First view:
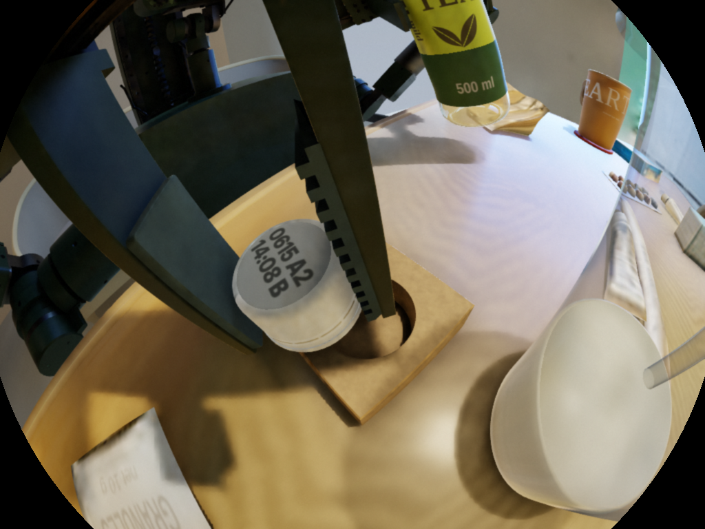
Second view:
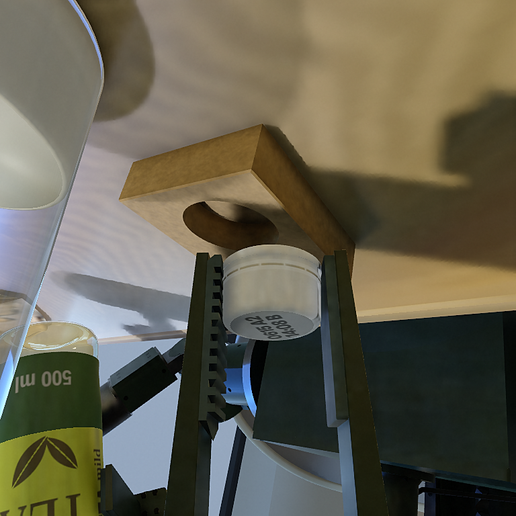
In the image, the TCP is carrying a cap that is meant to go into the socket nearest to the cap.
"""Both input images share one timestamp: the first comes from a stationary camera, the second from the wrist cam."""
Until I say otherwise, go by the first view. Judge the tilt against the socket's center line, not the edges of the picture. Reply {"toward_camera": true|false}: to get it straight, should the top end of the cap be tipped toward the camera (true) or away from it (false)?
{"toward_camera": false}

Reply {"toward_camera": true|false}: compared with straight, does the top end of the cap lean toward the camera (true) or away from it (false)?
{"toward_camera": true}

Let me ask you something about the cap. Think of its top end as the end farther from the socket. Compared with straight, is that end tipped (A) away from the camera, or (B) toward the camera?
B

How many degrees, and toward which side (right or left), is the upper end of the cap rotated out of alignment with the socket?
11° to the left

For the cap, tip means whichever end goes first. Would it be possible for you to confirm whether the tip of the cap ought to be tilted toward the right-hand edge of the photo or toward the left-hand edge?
It ought to be tilted toward the left-hand edge.

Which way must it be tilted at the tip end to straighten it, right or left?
left

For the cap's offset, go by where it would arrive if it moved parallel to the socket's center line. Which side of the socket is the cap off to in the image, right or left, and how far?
Left, 15.9 mm

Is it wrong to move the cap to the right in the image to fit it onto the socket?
No

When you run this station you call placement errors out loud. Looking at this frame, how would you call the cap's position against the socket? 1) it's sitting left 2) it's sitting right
1
